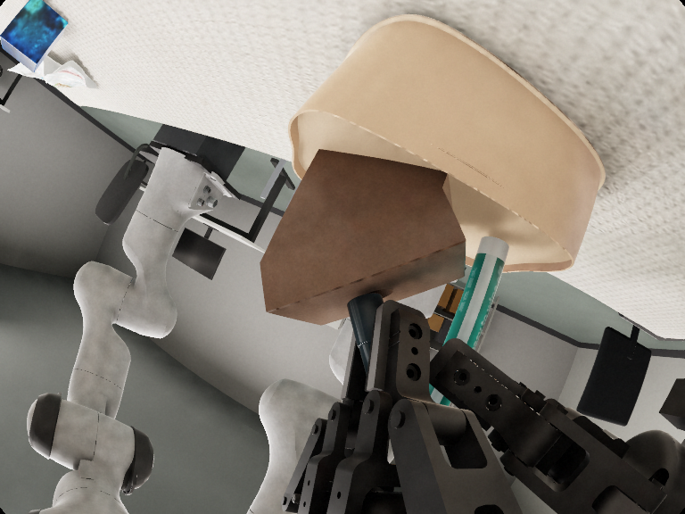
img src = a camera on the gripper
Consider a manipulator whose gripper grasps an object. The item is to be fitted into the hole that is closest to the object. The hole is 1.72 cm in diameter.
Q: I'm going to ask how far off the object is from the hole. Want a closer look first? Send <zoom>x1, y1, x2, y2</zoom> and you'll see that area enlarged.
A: <zoom>290, 220, 420, 350</zoom>
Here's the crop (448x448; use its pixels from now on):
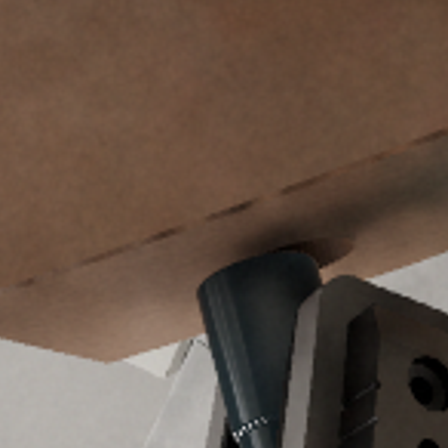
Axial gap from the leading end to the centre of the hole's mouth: 3 mm
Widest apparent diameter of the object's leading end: 125 px
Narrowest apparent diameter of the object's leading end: 44 px
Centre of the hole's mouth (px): (294, 261)
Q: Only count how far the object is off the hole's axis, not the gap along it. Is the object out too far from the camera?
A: No
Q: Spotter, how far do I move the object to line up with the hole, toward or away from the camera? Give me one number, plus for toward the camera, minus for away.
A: -8 mm
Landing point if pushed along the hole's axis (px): (250, 256)
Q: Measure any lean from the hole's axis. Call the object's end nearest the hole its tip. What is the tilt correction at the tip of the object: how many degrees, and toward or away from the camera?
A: 6° toward the camera
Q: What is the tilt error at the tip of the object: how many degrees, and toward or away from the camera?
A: 6° away from the camera
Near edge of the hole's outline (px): (290, 244)
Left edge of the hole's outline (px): (232, 278)
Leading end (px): (256, 278)
